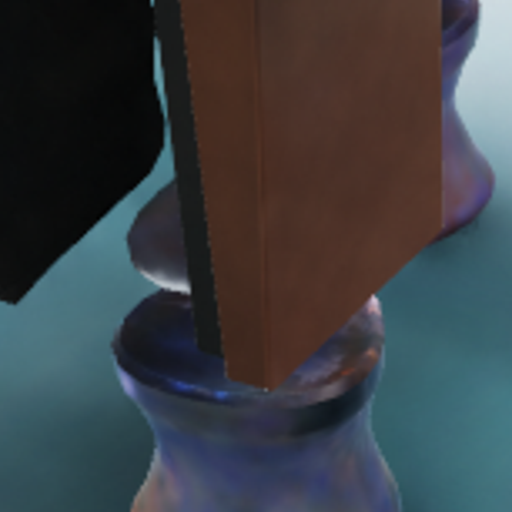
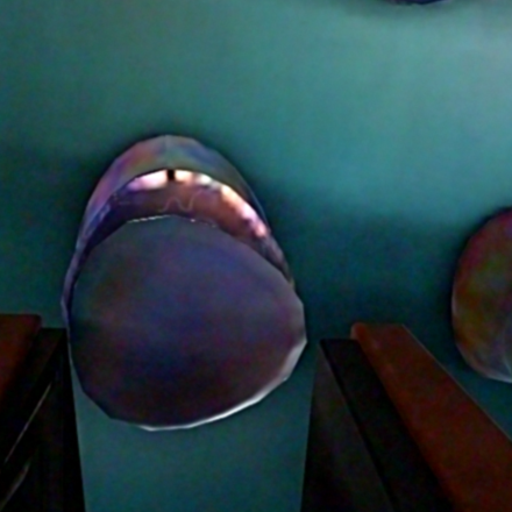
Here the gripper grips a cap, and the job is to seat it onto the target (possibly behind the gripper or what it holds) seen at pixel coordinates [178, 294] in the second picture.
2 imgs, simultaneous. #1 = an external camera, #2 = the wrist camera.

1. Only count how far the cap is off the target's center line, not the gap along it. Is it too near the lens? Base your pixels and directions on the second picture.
Yes
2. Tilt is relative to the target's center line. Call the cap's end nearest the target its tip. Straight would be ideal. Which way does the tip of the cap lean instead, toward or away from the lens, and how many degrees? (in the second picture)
Toward the lens, 4.9°
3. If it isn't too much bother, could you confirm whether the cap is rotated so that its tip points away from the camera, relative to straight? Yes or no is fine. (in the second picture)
No
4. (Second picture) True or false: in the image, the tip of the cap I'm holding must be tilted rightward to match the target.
False
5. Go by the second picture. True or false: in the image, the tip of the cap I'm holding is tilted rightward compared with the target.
True
